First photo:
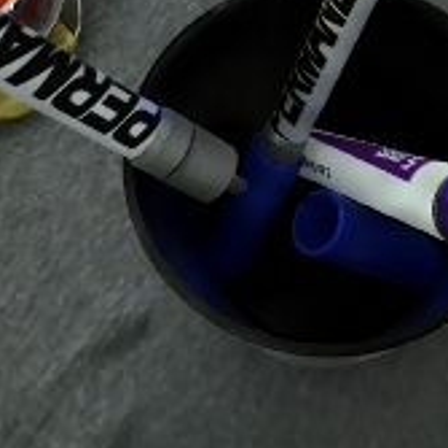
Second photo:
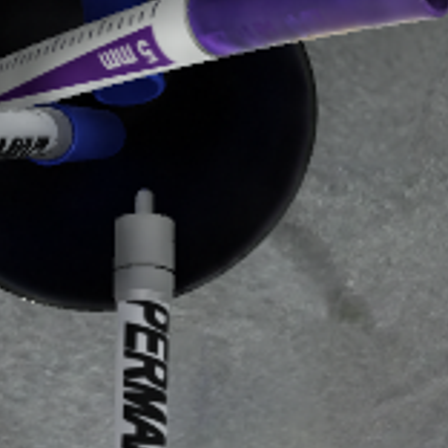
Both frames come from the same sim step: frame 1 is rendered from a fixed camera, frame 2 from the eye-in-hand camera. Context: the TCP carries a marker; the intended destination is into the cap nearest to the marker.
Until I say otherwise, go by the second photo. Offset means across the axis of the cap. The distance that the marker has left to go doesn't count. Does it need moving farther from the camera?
Yes.
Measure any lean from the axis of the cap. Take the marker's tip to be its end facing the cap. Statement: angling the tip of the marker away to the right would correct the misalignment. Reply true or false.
false
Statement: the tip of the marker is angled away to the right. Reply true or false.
true
